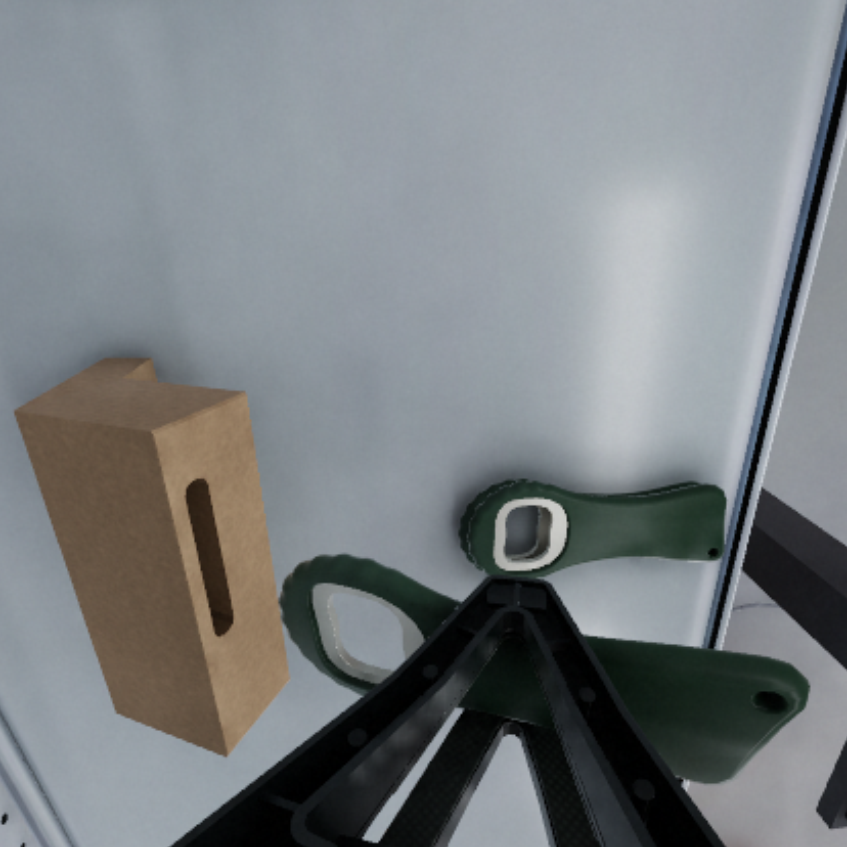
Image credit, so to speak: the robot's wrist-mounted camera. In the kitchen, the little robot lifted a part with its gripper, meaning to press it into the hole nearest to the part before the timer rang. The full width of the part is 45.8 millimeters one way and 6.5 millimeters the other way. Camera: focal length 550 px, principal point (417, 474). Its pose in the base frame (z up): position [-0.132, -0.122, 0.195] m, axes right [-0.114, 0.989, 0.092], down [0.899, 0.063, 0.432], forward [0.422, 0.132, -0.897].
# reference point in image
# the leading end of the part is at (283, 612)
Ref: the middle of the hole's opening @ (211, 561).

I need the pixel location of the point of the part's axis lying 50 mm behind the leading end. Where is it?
(474, 658)
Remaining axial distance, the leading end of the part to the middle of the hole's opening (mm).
22 mm
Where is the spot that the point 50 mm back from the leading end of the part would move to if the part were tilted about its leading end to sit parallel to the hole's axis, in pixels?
(473, 664)
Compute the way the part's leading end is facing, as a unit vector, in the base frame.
[0.16, -0.88, -0.46]
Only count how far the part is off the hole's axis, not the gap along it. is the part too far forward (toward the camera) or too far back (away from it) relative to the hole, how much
too far back, 5 mm
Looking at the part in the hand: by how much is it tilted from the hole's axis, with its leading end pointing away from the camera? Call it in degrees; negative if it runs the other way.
+1
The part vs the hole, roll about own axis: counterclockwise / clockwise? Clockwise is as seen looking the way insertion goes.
counterclockwise
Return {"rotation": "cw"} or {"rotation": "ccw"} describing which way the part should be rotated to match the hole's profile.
{"rotation": "cw"}
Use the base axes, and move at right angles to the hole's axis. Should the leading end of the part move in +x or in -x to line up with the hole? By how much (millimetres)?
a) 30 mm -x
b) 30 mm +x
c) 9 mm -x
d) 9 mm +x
c
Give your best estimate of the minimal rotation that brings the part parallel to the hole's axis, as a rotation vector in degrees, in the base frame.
[0, 1, -2]
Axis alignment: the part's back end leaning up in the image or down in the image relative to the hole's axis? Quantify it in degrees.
up, 2°
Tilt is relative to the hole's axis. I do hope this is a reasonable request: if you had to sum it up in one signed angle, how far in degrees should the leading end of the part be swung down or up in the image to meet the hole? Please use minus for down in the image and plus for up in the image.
+2°
